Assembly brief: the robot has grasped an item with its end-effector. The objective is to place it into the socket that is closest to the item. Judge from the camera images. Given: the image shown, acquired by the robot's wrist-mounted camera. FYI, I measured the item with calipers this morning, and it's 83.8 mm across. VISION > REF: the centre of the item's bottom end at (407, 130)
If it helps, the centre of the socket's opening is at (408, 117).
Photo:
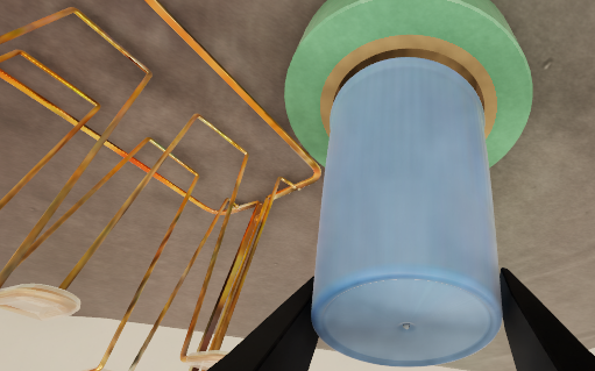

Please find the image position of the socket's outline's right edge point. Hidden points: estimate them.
(483, 116)

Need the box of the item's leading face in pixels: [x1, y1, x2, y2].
[330, 56, 484, 186]

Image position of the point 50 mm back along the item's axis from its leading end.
(407, 194)

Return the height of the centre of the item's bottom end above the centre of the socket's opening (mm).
15.9 mm

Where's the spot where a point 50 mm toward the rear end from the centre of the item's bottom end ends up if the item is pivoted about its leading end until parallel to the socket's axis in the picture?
(408, 204)

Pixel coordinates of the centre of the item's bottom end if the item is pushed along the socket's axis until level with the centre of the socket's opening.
(406, 112)

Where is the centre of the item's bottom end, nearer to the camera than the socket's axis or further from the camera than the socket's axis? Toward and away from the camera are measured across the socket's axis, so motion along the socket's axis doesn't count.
Nearer

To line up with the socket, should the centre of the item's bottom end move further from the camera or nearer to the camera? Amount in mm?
Further, 4.0 mm

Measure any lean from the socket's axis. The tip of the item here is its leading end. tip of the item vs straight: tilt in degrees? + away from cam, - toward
+8°

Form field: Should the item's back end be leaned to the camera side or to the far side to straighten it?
The back end should be leaned 8° to the far side.

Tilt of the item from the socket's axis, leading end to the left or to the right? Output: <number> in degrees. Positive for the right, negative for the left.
1
